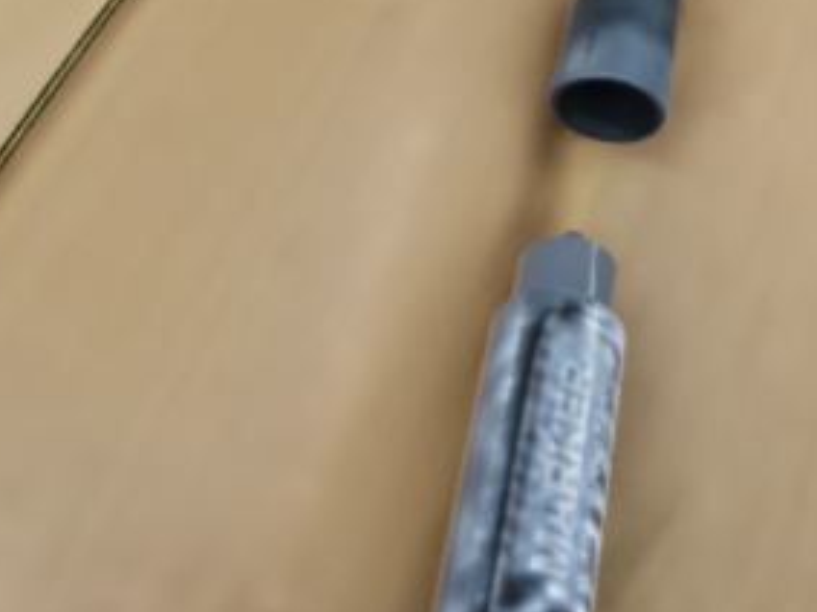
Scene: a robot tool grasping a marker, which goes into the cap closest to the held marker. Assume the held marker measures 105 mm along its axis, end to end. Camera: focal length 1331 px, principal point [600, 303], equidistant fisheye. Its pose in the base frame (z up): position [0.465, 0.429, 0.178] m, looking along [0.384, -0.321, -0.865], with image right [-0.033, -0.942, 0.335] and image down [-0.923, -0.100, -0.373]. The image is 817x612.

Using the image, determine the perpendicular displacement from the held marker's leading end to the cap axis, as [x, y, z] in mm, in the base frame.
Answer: [-0.2, -1.0, 2.2]
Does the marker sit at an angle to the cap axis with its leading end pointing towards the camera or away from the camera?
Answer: Away
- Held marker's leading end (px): [574, 234]
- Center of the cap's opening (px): [607, 110]
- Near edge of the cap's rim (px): [613, 81]
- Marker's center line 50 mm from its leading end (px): [528, 517]
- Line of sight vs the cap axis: 56°
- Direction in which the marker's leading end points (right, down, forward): [0.10, -0.75, 0.65]
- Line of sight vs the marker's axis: 46°
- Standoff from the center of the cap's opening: 21.9 mm
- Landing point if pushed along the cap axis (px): [597, 115]
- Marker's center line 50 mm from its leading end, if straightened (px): [514, 553]
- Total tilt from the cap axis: 15°
